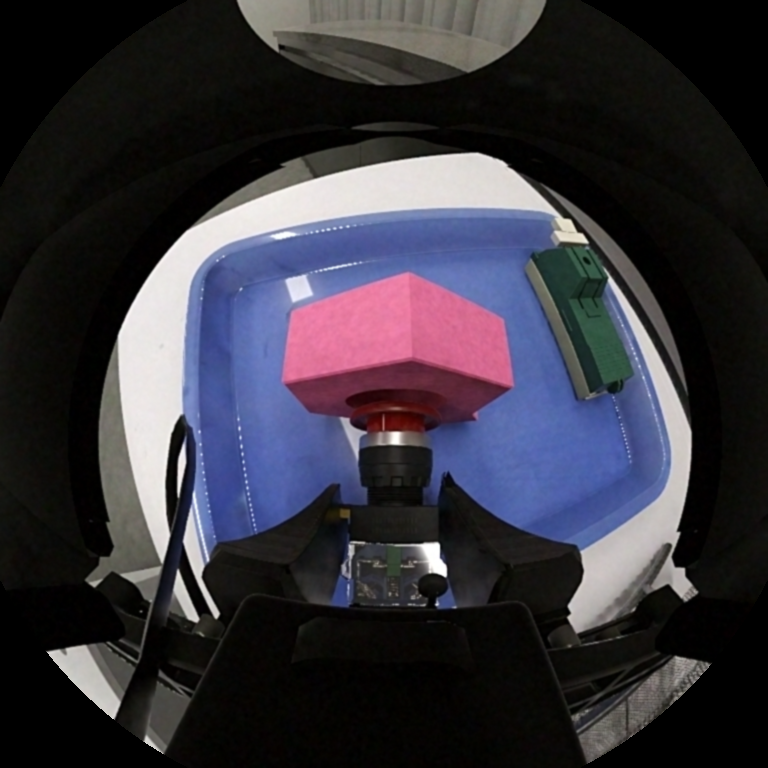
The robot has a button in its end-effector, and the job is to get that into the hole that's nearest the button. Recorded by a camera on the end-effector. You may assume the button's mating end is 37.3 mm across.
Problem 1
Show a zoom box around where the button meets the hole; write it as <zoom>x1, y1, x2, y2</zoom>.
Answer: <zoom>240, 300, 610, 670</zoom>
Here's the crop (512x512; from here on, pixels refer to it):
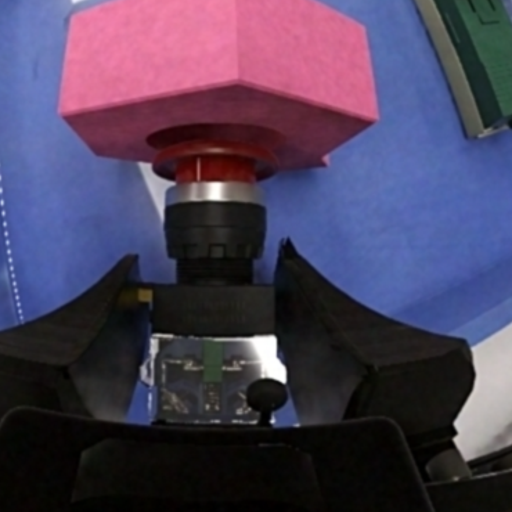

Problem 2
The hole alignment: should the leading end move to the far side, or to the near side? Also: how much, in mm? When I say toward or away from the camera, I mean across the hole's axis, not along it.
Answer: 5.0 mm to the near side

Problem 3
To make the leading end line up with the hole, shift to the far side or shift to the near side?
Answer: Near side

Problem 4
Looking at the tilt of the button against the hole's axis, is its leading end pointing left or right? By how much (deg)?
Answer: 0.3° right

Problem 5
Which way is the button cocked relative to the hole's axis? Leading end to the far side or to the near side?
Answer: Far side

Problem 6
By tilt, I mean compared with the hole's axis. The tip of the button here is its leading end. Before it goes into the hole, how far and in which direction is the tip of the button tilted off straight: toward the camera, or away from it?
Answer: 5.1° away from the camera
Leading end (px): (215, 152)
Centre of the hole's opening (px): (216, 142)
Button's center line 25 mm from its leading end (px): (215, 236)
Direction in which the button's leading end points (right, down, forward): [0.02, -0.92, 0.39]
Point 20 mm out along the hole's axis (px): (216, 213)
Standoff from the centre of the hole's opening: 1.5 mm
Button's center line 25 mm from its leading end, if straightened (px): (215, 237)
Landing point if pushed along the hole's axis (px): (215, 146)
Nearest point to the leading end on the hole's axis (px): (216, 148)
